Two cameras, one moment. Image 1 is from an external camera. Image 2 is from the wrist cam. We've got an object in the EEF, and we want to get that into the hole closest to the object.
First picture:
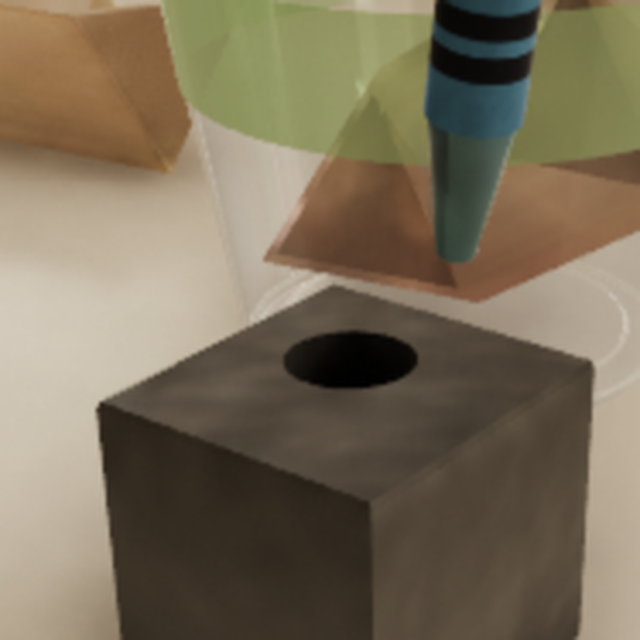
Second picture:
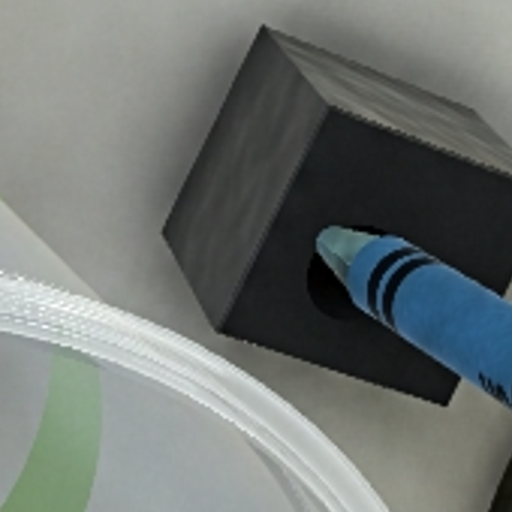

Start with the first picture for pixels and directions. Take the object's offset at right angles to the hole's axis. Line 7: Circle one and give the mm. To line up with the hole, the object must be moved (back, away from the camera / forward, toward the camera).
Forward, toward the camera, 4 mm
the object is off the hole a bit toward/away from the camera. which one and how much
away, 4 mm
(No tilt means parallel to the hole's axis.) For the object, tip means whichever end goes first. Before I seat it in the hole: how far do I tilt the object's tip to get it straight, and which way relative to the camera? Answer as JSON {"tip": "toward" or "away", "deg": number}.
{"tip": "toward", "deg": 9}
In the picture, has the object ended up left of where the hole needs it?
No
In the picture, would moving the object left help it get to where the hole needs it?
Yes
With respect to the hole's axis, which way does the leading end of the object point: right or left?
Left
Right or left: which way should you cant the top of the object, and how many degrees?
Left, 6 degrees
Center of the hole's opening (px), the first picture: (350, 359)
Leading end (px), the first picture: (455, 255)
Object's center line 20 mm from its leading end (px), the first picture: (485, 25)
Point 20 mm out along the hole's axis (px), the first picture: (344, 123)
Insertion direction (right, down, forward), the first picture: [0.02, 0.85, 0.52]
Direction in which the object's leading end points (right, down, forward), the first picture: [-0.08, 0.76, 0.65]
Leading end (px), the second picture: (329, 241)
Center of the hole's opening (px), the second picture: (356, 273)
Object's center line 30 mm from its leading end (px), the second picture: (467, 327)
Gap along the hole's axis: 8 mm
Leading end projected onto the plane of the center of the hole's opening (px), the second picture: (309, 212)
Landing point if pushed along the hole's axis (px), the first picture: (454, 339)
